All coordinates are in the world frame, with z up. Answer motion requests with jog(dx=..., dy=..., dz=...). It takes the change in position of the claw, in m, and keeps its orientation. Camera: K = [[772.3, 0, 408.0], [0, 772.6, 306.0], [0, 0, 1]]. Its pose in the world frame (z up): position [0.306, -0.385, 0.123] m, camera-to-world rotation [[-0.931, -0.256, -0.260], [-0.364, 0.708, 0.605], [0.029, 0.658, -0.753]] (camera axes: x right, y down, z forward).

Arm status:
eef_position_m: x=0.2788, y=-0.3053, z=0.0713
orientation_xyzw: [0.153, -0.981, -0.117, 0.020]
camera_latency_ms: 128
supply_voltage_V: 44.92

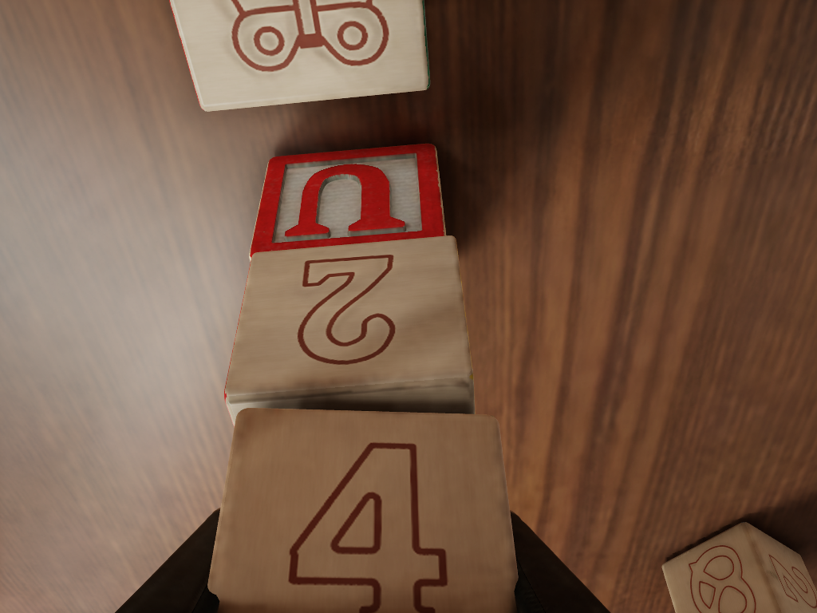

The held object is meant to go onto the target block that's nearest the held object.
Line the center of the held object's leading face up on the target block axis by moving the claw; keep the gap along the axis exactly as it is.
jog(dx=-0.0001, dy=0.0016, dz=0.0000)

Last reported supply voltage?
44.92 V
